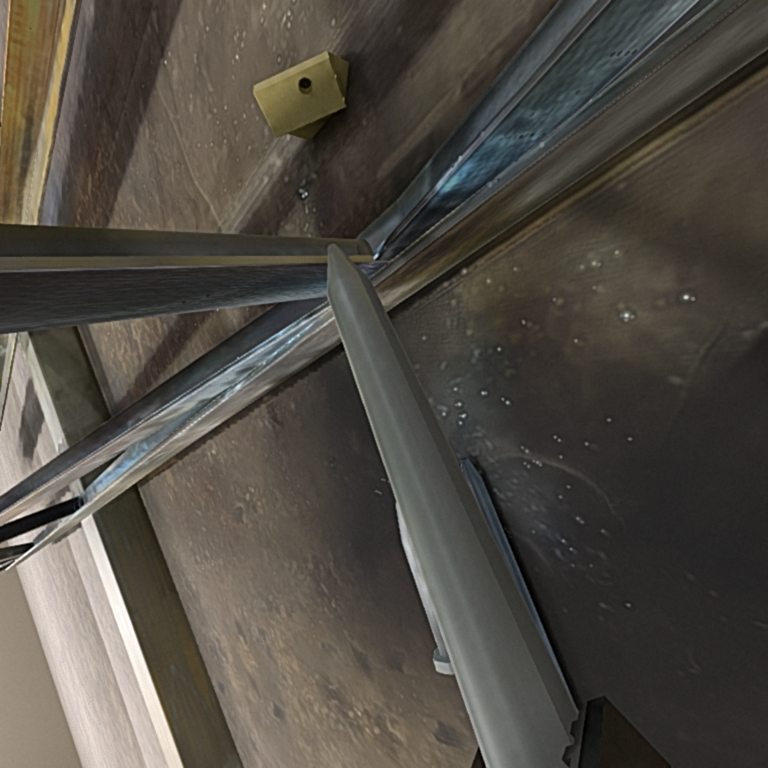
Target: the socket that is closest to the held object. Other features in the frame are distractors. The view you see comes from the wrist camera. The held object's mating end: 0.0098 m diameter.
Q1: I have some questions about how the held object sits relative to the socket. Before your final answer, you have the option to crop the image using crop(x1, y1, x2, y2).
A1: crop(200, 30, 550, 380)
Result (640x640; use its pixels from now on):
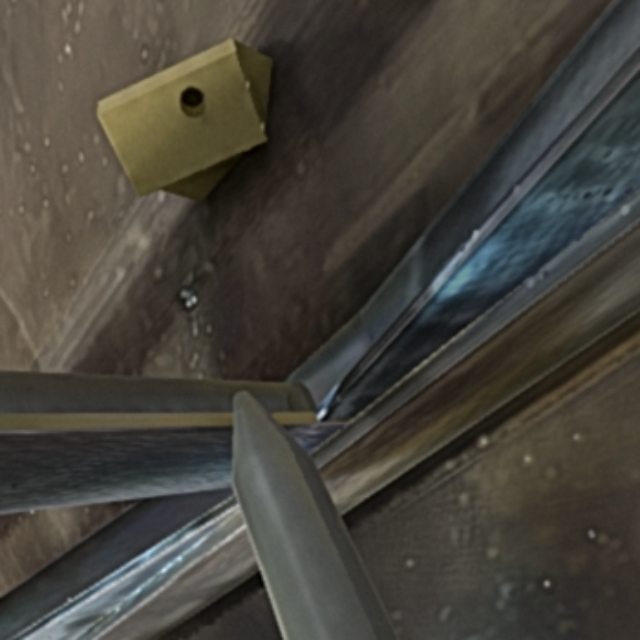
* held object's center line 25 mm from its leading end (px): (265, 454)
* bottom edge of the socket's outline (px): (194, 118)
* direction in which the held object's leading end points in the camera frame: [-0.29, -0.72, 0.64]
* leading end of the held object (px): (241, 397)
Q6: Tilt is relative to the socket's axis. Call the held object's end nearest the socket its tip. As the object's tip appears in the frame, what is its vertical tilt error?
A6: Tip tilted down
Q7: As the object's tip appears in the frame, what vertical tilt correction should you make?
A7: Tip tilted up
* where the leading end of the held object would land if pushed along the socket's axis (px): (193, 103)
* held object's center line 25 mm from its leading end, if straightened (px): (252, 461)
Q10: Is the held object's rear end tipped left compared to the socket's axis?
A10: no
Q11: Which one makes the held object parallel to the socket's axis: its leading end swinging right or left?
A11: right
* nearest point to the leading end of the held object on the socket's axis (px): (240, 396)
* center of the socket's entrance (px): (192, 102)
